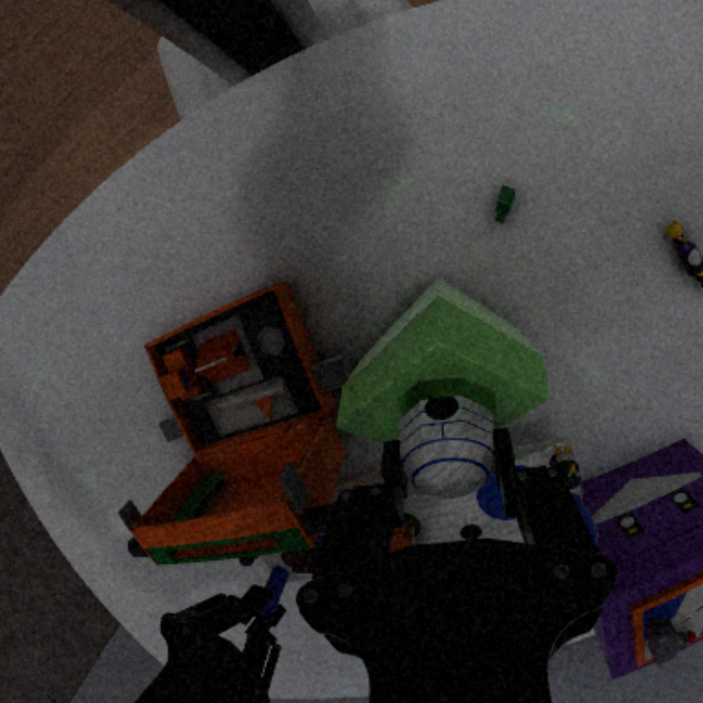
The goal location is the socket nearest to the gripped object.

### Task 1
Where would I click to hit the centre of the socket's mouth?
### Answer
(447, 406)

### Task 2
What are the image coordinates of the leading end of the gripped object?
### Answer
(446, 427)

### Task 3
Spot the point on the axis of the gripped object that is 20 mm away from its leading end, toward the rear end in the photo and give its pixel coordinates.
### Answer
(449, 467)

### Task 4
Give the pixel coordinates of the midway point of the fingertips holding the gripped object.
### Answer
(448, 450)

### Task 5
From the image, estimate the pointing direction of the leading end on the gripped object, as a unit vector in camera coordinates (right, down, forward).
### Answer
[-0.07, -0.66, 0.75]

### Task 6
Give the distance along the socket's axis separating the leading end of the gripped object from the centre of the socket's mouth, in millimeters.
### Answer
9.1

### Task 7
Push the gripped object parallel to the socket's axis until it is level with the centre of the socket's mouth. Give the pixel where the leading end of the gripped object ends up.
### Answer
(446, 408)

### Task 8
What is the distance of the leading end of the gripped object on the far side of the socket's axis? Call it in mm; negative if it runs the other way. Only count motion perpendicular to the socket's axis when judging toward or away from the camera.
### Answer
1.9

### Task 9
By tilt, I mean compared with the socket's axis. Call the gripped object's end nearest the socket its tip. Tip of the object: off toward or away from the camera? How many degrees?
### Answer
Away, 10°

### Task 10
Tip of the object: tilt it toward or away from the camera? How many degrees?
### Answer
Toward, 10°

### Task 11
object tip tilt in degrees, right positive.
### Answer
-2

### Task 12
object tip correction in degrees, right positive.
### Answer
2

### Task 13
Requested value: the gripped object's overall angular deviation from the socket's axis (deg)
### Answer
11

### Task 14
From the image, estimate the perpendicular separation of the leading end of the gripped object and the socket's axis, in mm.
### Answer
2.0
